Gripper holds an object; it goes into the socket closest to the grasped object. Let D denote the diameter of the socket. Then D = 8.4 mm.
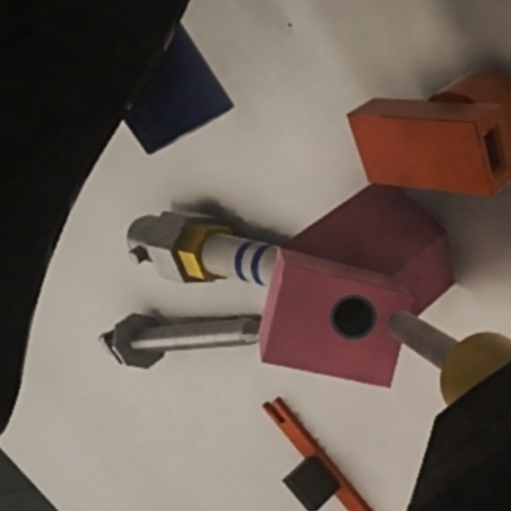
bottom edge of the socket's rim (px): (354, 336)
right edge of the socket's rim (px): (372, 316)
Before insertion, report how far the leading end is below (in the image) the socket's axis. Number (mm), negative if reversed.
-1
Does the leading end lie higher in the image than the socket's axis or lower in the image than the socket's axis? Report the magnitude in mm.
1 mm higher
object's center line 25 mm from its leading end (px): (432, 344)
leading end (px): (394, 320)
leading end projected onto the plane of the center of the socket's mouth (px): (387, 312)
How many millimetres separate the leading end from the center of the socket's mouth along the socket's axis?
Hard to tell from nearly end-on: roughly 0 to 12 mm. A side view would settle it.
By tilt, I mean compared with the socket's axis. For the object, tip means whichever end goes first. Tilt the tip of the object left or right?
Right
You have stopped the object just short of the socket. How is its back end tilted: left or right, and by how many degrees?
Right, 7°
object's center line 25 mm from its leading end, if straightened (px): (416, 344)
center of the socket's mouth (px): (353, 317)
